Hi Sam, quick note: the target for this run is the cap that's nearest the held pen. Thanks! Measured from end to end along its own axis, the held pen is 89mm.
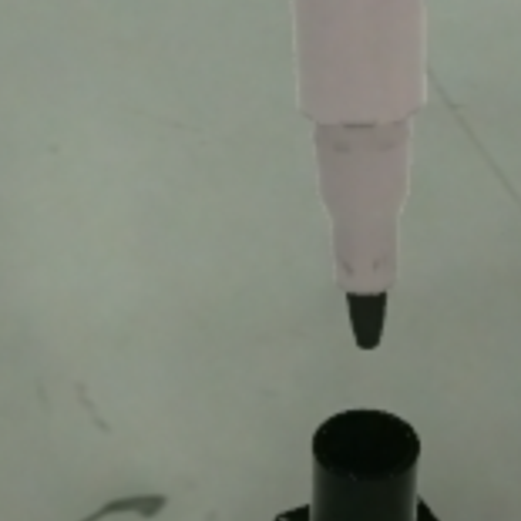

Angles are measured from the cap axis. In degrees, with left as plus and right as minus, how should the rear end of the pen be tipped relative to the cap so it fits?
-4°
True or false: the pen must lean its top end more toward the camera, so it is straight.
True
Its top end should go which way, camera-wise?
Toward the camera.
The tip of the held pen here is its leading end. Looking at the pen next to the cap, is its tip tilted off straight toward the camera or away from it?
Its tip is tilted off toward the camera.
